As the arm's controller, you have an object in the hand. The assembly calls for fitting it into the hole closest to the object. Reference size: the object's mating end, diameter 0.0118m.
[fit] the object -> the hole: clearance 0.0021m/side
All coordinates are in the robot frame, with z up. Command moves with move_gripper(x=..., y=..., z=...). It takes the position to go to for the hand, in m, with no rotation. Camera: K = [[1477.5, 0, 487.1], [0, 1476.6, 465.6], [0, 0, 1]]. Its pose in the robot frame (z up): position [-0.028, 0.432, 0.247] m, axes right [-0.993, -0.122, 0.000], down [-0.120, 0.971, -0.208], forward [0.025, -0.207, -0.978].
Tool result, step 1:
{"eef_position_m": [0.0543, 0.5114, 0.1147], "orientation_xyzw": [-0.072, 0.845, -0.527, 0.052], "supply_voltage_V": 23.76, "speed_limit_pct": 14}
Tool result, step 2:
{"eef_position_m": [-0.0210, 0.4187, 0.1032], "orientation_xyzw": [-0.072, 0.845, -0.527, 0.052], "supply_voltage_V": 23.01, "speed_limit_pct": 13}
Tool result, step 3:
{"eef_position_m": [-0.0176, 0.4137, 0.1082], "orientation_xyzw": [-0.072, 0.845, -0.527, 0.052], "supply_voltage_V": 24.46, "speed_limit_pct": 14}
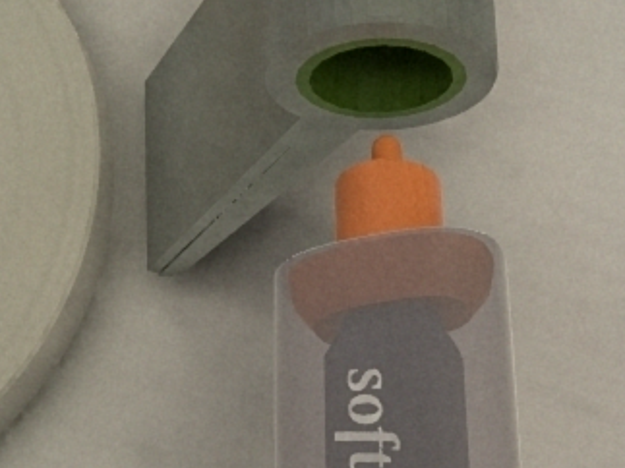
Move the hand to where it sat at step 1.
move_gripper(x=0.0543, y=0.5114, z=0.1147)

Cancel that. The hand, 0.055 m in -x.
move_gripper(x=-0.0726, y=0.4137, z=0.1082)
